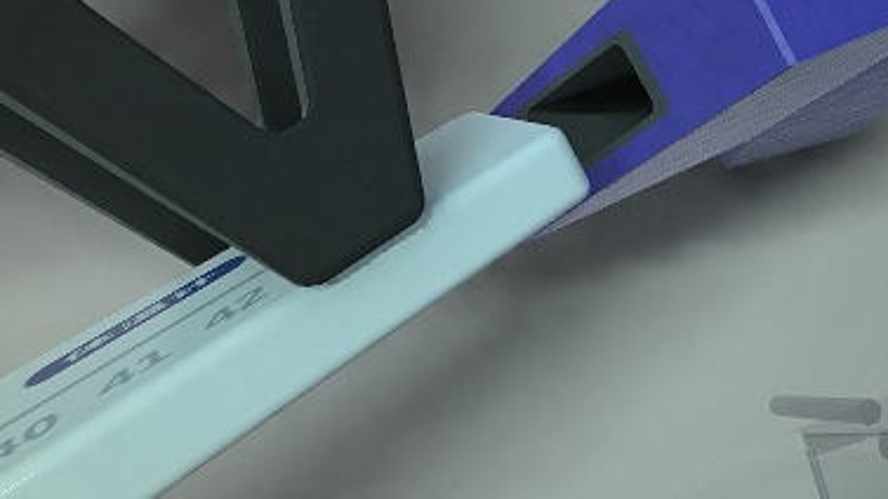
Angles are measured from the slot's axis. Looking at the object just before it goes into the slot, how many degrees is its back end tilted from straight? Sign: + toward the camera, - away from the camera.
-6.9°
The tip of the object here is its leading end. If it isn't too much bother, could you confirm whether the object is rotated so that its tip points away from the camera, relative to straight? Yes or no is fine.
No
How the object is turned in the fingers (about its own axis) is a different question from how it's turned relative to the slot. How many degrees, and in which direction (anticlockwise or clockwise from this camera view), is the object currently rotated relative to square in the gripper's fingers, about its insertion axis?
18.2°, clockwise
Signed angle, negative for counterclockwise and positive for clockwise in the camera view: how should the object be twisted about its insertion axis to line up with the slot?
-21.6°
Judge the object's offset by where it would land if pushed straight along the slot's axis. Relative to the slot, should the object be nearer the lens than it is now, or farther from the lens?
Farther
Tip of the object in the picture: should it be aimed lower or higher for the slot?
lower
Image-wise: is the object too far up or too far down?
Too far down
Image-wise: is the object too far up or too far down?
Too far down
